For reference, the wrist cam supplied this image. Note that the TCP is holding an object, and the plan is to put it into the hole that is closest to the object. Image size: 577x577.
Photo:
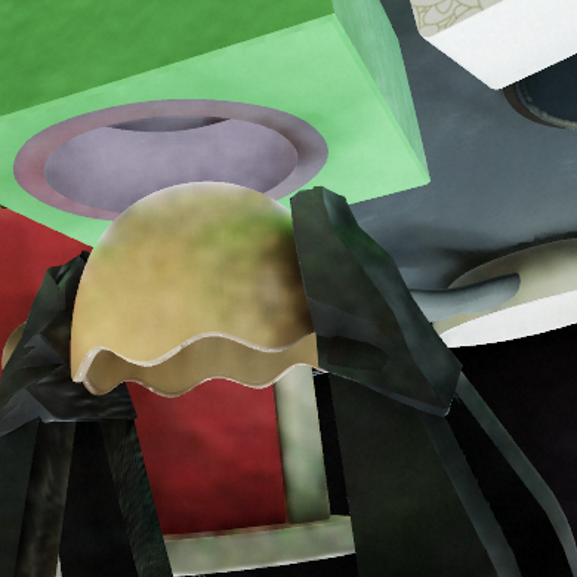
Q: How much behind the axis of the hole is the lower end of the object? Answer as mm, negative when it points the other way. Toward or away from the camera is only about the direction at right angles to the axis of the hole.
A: -2.1
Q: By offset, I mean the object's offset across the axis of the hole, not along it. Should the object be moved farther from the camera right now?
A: Yes
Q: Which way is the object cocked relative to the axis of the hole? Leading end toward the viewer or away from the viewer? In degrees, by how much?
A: 1° away
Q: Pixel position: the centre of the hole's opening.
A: (171, 172)
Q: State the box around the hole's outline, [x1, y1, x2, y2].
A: [44, 115, 297, 214]
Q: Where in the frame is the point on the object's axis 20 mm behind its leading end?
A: (207, 310)
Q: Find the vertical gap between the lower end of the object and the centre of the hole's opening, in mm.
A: 4.6
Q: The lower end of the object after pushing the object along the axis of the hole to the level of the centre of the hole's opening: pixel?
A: (195, 166)
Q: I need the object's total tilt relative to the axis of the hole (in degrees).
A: 1
